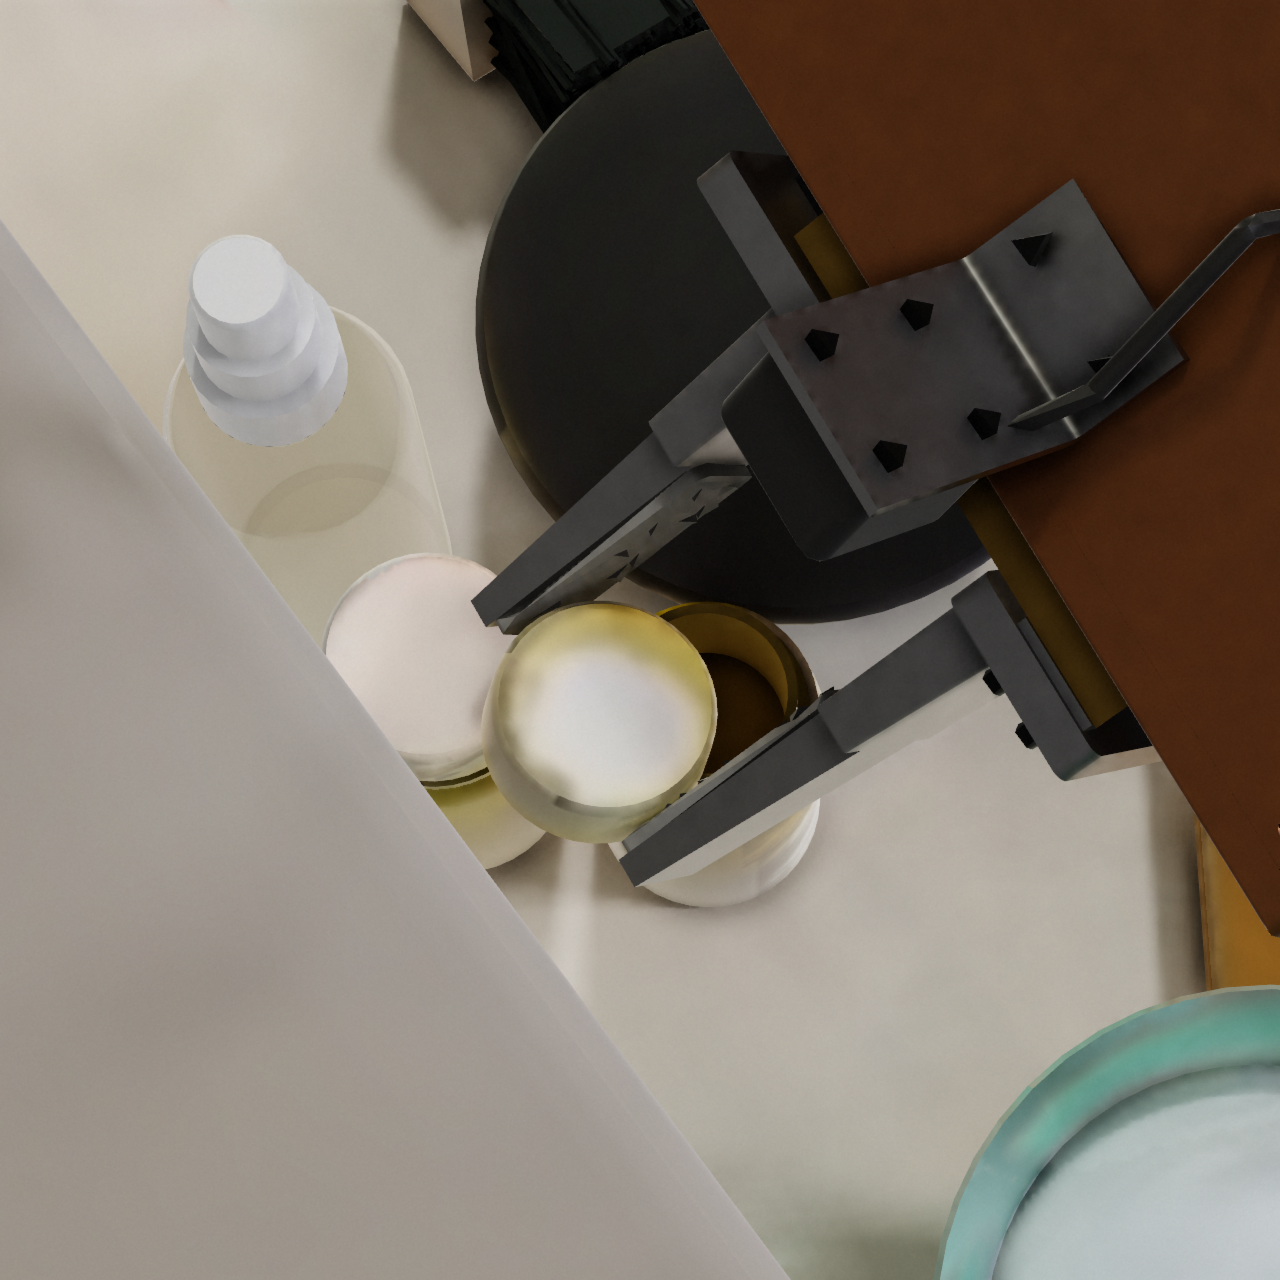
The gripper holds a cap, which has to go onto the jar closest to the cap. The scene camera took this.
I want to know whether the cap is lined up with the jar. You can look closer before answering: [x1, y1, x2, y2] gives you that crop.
[250, 520, 950, 1220]
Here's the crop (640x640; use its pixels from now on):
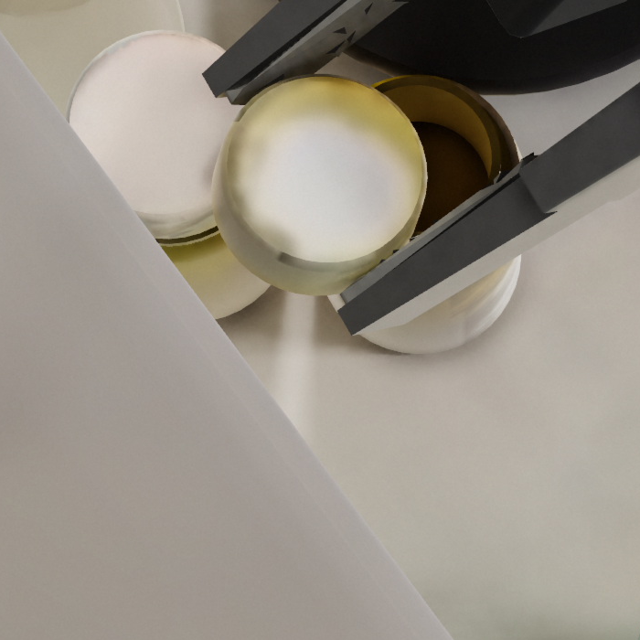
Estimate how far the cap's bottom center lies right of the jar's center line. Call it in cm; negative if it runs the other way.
-1.6
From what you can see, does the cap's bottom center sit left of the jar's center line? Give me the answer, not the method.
Yes
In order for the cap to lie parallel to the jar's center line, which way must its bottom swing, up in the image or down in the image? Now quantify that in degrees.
Up, 6 degrees
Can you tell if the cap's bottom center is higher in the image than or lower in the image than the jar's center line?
Lower
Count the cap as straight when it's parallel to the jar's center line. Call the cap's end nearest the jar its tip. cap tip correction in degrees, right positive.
8
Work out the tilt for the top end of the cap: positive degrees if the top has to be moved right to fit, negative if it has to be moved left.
-8°
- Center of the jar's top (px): [416, 158]
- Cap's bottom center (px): [314, 198]
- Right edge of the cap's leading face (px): [417, 202]
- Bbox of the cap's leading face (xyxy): [210, 100, 417, 298]
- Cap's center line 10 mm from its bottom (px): [321, 177]
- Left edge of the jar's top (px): [330, 158]
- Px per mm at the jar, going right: 6.4
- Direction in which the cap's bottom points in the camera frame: [-0.12, 0.33, 0.94]
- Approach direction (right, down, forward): [0.02, 0.24, 0.97]
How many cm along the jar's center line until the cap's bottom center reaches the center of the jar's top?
Unclear from nearly end-on: about 0 to 4.5 cm. A side view would help.
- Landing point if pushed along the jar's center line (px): [316, 210]
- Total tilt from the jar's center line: 10 degrees
